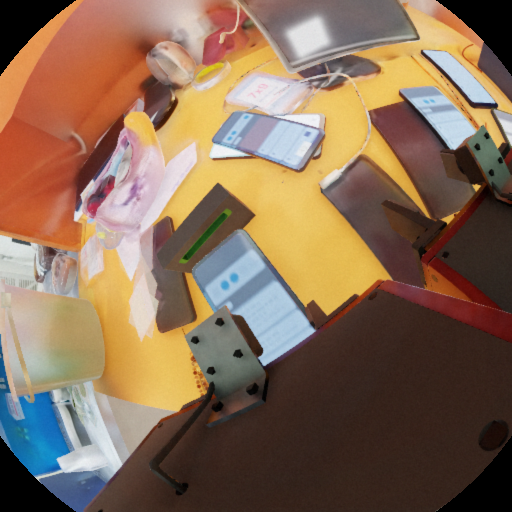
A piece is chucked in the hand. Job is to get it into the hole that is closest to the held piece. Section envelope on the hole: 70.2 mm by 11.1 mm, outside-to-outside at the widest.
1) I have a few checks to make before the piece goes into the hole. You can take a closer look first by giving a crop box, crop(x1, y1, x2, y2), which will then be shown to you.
crop(90, 140, 320, 370)
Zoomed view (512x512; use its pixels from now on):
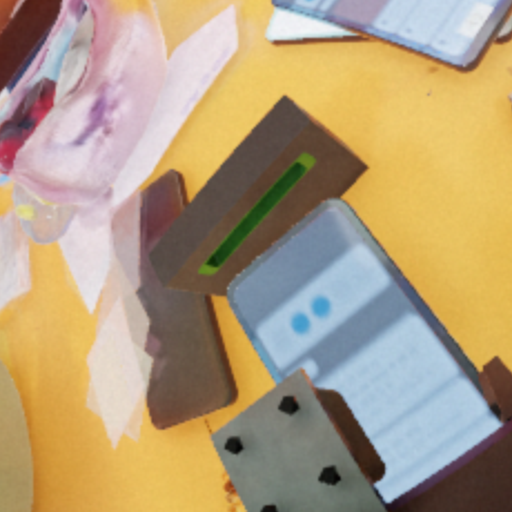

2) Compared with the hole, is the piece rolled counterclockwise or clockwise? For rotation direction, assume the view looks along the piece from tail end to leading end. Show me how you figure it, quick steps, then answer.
Across its leading end, its midline runs from (230, 286) to (332, 197)
Matched to the hole, that would run from (235, 287) to (329, 195)
So it's rolled about 6° clockwise
Answer: clockwise

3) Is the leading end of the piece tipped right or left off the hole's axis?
right

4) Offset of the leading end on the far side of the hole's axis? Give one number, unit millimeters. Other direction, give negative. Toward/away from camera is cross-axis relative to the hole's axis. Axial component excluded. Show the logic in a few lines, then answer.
Leading end at (279, 242), hole at (254, 217)
Gap along the axis ≈ 30.3 mm
Pushed straight in, it lands at (247, 197)
Its miss has a component of 20.1 px to the near side
Scale that way ≈ 1.23 px/mm
Offset = 20.1 / 1.23 = 16.3 mm
Answer: -16.3

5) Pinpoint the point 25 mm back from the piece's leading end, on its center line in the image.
(309, 287)

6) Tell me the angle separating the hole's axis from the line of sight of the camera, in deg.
55

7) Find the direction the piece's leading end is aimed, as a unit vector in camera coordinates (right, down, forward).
[-0.56, -0.75, 0.35]

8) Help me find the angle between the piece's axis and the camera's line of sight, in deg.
62

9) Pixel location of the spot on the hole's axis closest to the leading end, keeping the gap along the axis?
(286, 261)

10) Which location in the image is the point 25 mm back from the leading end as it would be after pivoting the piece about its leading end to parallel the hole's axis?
(311, 285)
